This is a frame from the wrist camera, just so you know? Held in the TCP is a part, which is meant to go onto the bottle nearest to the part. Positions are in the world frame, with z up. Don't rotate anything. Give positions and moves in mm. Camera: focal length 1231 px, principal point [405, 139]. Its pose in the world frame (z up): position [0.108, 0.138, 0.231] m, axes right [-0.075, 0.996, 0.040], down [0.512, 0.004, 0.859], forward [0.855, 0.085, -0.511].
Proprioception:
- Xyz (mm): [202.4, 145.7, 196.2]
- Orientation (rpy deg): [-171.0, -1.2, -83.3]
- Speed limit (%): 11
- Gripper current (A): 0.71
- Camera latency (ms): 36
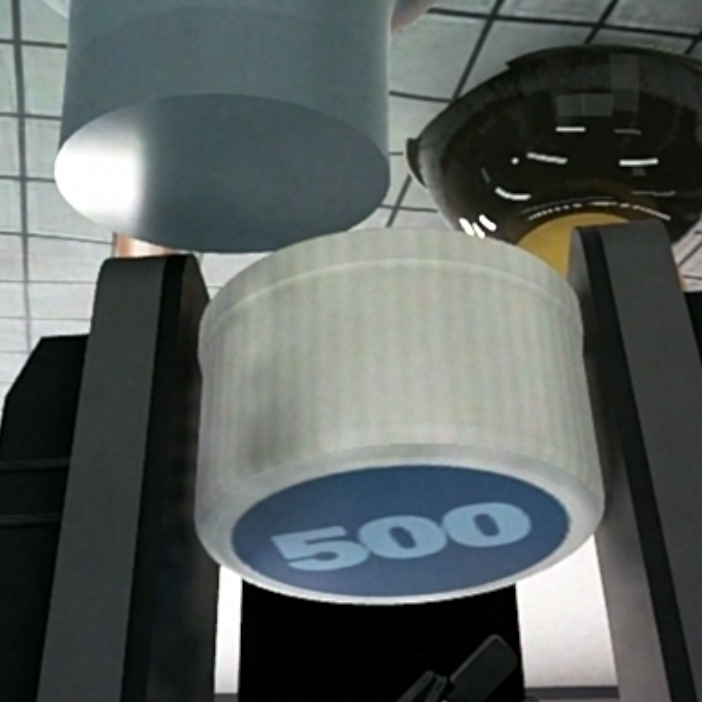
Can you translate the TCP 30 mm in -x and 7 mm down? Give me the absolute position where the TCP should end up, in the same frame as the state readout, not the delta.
[172.4, 145.7, 189.2]
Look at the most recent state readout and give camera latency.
36 ms
